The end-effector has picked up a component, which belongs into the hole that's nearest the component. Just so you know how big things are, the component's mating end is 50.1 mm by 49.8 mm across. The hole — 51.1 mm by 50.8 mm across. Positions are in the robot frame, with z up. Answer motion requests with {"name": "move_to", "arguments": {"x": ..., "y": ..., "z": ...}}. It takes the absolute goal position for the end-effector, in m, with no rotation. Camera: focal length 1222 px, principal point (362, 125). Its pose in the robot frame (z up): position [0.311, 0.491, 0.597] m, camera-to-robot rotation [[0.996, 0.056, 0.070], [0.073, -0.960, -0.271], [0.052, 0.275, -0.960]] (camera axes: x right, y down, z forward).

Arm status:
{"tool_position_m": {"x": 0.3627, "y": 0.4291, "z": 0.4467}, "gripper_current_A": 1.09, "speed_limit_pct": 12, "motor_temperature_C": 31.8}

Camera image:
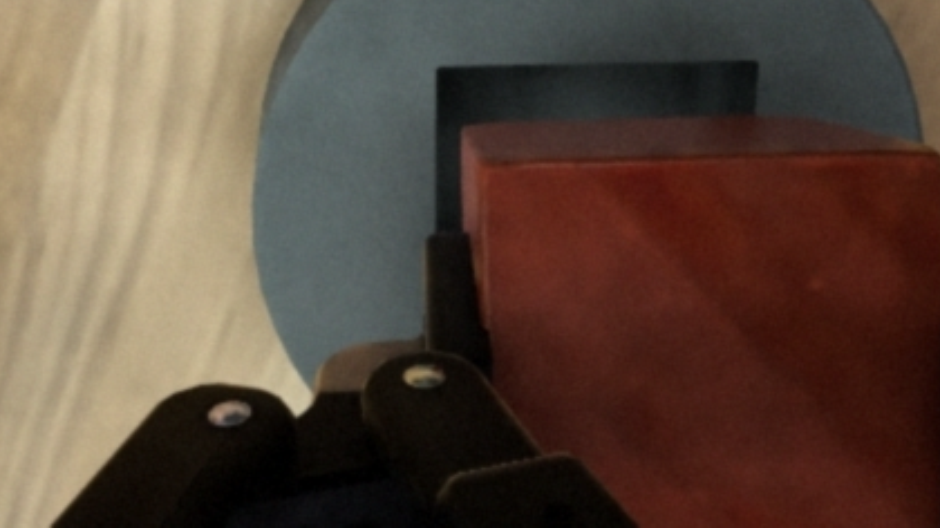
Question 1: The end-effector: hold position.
{"name": "move_to", "arguments": {"x": 0.3627, "y": 0.4291, "z": 0.4467}}

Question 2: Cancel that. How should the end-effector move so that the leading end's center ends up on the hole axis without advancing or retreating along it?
{"name": "move_to", "arguments": {"x": 0.3602, "y": 0.4334, "z": 0.4467}}
